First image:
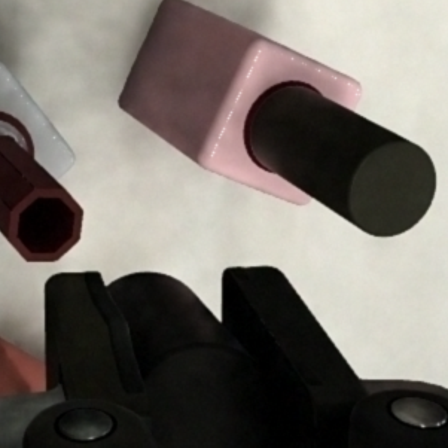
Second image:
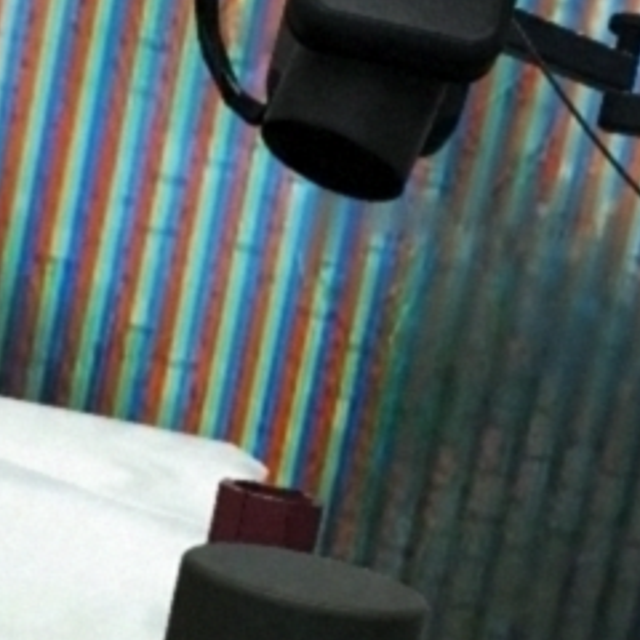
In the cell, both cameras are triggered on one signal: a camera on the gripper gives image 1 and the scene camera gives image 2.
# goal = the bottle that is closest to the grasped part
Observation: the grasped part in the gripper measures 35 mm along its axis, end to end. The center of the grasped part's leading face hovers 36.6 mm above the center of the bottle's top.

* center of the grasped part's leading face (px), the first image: [145, 335]
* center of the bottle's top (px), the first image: [46, 225]
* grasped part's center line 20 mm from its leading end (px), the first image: [175, 381]
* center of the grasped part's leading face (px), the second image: [330, 163]
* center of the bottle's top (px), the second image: [274, 492]
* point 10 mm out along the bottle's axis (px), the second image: [292, 405]
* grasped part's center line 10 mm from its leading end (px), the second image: [365, 82]
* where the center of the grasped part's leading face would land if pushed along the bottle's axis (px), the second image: [260, 490]
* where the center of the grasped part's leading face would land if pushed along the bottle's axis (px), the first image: [51, 233]
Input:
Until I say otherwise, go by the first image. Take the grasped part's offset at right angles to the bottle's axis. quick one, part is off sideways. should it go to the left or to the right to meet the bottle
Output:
to the left
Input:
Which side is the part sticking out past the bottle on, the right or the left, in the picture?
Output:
right
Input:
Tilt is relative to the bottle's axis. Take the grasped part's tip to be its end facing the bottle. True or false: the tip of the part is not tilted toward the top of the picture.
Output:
True
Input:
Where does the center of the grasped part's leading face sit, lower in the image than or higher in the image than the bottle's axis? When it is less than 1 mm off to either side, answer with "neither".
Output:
lower
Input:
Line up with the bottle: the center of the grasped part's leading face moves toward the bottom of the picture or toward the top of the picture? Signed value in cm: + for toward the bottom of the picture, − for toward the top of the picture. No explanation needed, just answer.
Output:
-0.15
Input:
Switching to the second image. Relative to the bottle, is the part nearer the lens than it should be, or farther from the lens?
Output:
Nearer
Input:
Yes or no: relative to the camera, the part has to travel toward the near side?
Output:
No
